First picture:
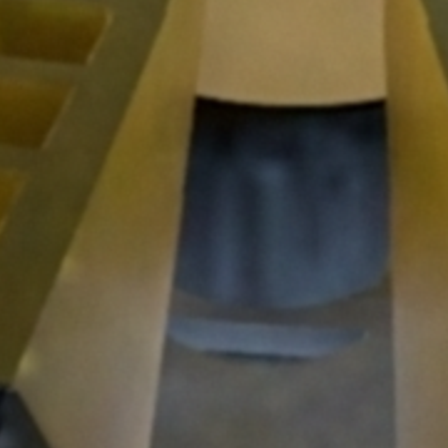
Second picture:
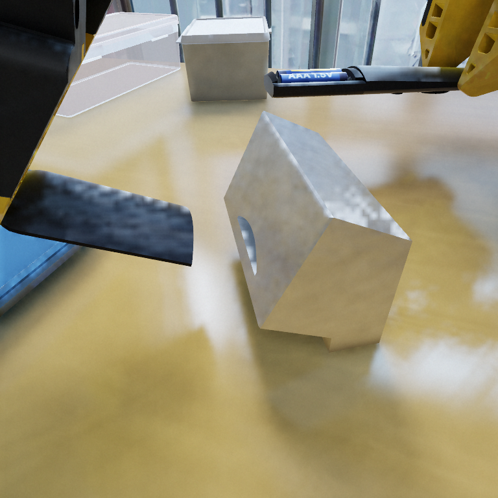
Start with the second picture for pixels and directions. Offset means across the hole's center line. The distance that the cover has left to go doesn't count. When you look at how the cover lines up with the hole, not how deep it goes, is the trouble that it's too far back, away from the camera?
Yes
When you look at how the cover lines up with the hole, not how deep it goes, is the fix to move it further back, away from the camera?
No
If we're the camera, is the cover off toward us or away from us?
away from us
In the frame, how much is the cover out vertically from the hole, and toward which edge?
2 mm, toward the bottom edge
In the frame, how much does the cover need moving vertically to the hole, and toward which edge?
2 mm, toward the top edge
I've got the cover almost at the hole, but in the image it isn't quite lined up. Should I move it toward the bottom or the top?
top
